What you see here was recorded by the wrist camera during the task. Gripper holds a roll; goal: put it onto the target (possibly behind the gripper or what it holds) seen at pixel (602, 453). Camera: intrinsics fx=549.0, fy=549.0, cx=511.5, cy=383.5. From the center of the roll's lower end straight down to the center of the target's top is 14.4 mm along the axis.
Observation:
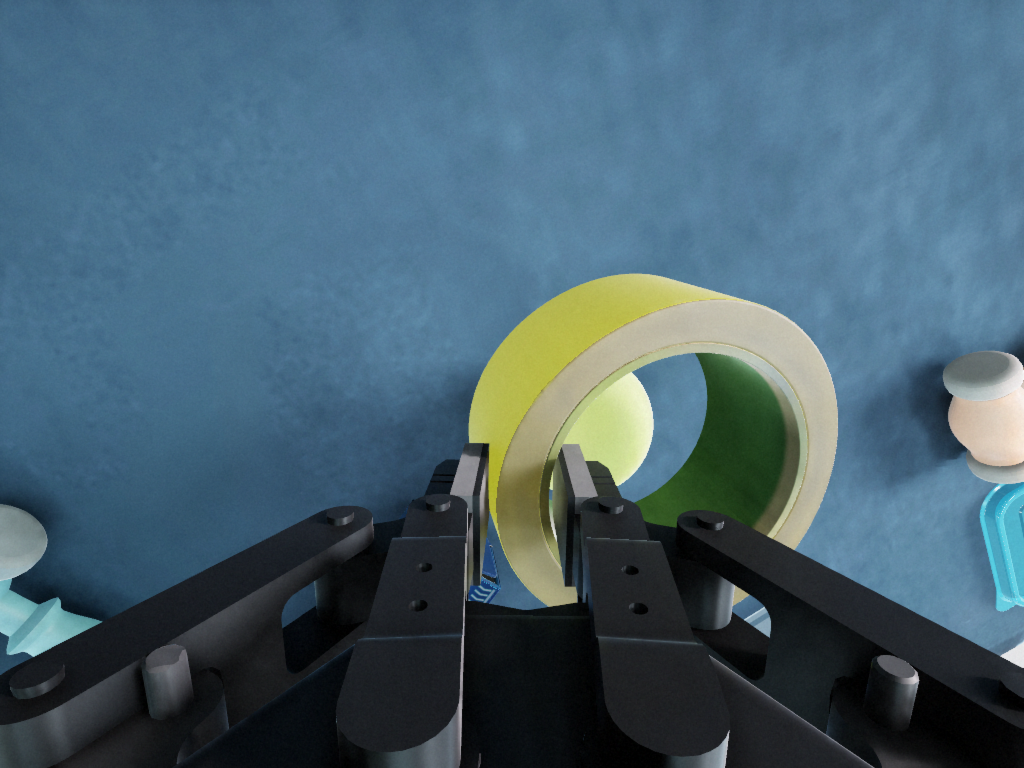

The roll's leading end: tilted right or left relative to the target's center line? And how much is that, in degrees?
Left, 3°

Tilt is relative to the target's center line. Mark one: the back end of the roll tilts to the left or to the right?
right

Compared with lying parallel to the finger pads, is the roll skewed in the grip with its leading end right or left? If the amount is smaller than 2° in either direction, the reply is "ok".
Left

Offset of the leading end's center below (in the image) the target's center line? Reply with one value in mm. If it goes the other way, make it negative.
-21

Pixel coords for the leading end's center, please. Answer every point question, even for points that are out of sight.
(611, 417)

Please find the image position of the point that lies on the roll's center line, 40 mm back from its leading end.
(664, 467)

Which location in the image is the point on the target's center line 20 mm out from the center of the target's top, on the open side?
(619, 476)

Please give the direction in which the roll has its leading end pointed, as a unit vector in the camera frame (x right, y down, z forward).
[-0.22, -0.31, 0.92]

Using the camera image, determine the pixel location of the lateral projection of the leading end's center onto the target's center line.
(614, 469)

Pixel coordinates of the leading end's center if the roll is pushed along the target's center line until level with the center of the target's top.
(599, 403)

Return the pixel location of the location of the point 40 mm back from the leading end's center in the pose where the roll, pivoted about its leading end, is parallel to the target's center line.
(658, 467)

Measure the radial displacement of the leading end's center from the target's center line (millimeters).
21 mm
